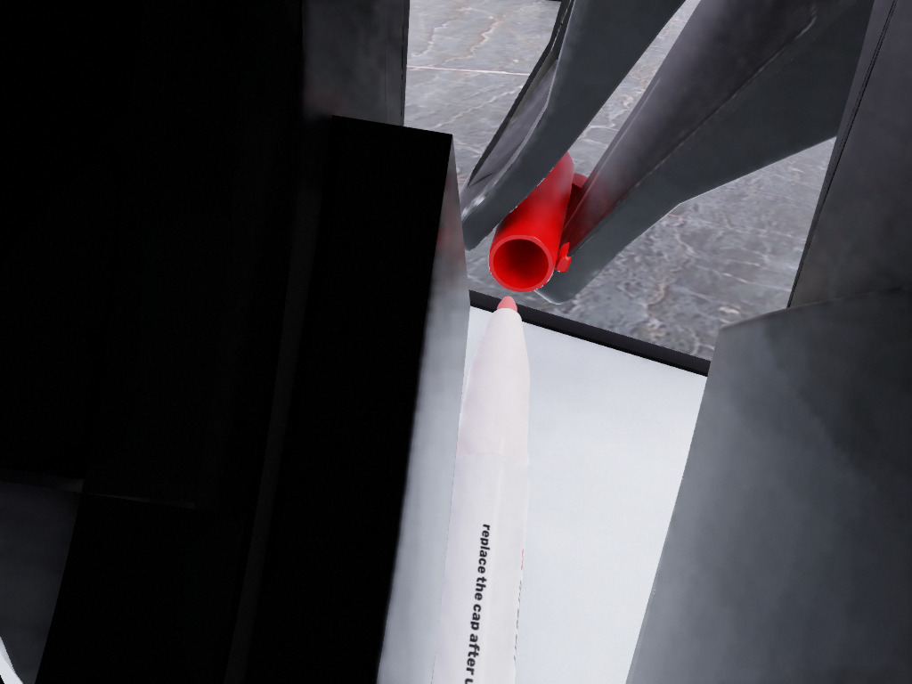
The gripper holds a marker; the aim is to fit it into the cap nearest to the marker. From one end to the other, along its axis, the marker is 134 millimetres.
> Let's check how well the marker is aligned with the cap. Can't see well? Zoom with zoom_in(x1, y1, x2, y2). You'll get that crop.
zoom_in(320, 70, 660, 410)
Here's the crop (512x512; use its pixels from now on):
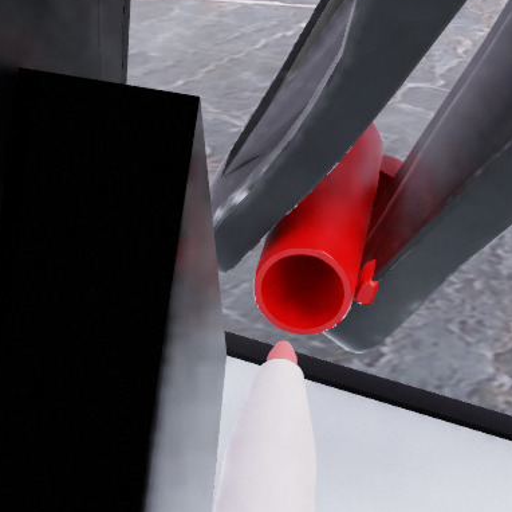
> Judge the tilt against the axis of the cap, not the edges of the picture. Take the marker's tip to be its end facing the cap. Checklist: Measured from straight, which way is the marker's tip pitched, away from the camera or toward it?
The tip is pitched 10° toward the camera.
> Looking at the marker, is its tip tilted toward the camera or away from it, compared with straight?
toward
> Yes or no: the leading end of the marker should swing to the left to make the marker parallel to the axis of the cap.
no
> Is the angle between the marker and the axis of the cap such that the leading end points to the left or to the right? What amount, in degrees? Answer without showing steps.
left, 5°
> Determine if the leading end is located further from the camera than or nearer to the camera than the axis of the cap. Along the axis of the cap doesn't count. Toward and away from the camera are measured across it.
nearer
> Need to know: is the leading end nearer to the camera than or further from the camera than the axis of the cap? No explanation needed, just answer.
nearer
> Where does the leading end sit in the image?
(284, 345)
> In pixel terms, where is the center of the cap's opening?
(302, 292)
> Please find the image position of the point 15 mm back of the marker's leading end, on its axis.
(271, 457)
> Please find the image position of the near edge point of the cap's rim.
(312, 255)
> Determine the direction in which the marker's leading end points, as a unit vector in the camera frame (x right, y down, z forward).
[0.12, -0.69, 0.72]
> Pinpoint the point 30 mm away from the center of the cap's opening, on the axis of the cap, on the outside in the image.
(260, 453)
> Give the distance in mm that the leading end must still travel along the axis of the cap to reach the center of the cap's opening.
14.2 mm
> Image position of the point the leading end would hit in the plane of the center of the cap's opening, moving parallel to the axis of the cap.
(302, 277)
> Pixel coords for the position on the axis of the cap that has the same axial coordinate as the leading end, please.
(284, 361)
